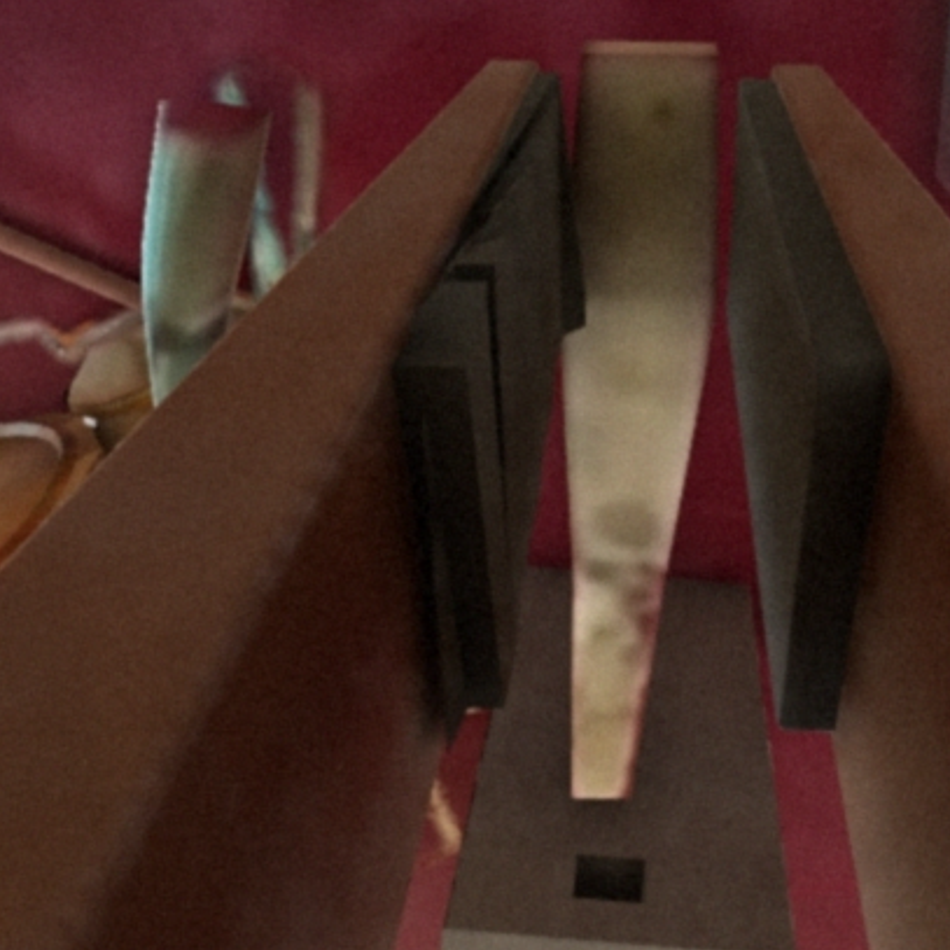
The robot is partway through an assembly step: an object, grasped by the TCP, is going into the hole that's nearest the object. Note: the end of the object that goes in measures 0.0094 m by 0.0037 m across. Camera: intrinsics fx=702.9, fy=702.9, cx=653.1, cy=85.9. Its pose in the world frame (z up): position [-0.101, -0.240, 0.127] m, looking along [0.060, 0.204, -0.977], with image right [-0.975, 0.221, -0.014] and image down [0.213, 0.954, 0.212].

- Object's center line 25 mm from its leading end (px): (609, 675)
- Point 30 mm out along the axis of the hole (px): (626, 723)
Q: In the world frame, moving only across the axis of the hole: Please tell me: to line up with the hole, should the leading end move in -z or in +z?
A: +z
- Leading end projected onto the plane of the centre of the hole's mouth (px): (595, 853)
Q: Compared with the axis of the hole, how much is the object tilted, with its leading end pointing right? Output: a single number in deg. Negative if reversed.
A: 1
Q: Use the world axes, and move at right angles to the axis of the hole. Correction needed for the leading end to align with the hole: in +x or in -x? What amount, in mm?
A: 2 mm -x
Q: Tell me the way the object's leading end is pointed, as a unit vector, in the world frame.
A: [0.28, 0.95, -0.14]
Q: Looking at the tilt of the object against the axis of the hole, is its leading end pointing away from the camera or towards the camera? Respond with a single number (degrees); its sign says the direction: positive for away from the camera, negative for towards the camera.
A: 8
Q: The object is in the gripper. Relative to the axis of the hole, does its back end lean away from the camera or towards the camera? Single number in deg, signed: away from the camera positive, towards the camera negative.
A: -8
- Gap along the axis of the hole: 14 mm
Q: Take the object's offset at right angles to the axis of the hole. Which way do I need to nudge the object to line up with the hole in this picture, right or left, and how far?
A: Right, 3 mm
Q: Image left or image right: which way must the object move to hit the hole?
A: Image right
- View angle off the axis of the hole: 29 degrees
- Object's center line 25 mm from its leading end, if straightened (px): (615, 648)
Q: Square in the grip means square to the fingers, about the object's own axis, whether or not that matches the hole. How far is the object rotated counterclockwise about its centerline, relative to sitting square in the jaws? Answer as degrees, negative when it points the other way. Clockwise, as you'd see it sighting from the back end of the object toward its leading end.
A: 1
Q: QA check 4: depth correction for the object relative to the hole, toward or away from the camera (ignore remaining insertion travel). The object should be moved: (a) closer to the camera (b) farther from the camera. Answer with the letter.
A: a
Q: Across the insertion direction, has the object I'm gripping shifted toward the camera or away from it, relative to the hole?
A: It has shifted away from the camera.
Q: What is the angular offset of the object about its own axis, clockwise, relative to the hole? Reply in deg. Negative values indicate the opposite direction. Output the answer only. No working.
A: -2
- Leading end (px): (602, 782)
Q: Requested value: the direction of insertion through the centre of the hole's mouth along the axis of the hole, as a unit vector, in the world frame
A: [0.31, 0.95, 0.00]
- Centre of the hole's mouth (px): (610, 878)
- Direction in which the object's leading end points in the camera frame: [-0.06, 0.94, 0.35]
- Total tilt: 8 degrees
